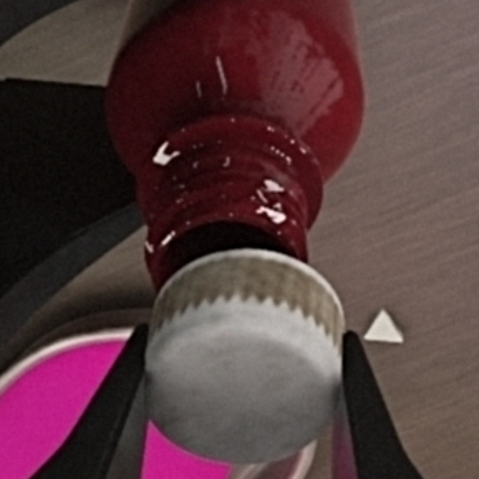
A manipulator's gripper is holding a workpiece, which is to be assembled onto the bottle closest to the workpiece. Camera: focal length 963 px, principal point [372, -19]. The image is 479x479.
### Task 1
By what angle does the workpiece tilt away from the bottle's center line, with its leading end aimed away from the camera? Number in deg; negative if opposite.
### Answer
1
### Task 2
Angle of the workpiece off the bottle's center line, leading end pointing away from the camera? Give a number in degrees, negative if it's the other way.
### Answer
1
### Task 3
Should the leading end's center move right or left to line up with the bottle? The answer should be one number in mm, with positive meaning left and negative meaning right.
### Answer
4.1
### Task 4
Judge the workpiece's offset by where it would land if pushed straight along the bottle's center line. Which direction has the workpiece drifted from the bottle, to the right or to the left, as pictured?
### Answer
It has drifted to the right.
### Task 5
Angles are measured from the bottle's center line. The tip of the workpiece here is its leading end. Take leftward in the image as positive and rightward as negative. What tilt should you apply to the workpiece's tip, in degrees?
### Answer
3°
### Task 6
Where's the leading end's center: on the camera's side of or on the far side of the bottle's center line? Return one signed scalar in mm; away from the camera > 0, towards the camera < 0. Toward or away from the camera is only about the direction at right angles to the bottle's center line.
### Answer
4.3
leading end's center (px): [248, 322]
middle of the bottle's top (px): [225, 273]
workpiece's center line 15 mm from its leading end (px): [240, 399]
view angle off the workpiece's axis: 45°
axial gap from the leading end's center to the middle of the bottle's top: 6.4 mm
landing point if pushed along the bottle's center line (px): [249, 293]
